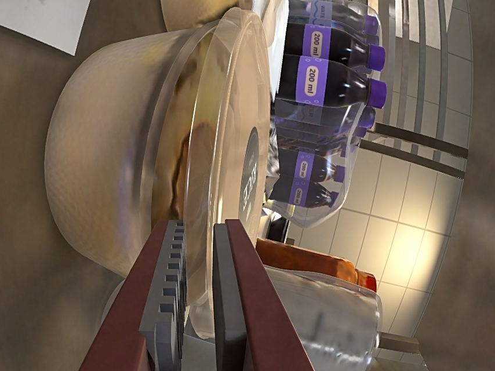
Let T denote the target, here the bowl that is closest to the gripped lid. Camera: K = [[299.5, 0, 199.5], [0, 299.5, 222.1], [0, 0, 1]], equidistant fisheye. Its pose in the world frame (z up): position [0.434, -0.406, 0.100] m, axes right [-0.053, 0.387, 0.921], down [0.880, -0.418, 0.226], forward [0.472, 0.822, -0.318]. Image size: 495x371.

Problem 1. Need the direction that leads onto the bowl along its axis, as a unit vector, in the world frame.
[0.00, 0.00, -1.00]

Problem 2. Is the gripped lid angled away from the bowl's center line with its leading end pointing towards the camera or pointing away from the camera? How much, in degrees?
4 degrees towards

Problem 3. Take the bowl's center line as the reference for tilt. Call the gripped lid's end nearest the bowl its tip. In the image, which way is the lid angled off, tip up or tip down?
Tip down

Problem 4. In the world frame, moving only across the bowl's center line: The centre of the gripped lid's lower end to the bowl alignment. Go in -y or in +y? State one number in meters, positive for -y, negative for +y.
-0.009

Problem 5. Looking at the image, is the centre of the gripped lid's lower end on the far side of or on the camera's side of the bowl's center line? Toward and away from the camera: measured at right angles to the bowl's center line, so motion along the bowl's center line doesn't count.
Camera's side

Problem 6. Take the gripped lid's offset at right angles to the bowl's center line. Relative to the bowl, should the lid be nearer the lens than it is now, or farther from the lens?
Farther

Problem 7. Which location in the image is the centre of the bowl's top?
(224, 168)

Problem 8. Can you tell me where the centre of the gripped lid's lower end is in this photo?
(240, 175)

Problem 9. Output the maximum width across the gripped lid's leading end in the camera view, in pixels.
333

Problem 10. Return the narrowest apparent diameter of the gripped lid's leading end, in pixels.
71

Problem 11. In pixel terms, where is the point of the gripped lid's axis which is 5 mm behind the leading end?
(250, 176)

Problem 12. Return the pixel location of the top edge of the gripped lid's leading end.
(252, 29)

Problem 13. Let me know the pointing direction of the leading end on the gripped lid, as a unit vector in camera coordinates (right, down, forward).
[-0.95, -0.14, 0.27]

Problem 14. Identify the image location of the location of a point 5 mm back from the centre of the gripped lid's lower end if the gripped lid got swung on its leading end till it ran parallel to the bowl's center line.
(250, 177)

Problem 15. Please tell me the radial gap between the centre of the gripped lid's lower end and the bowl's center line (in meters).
0.009
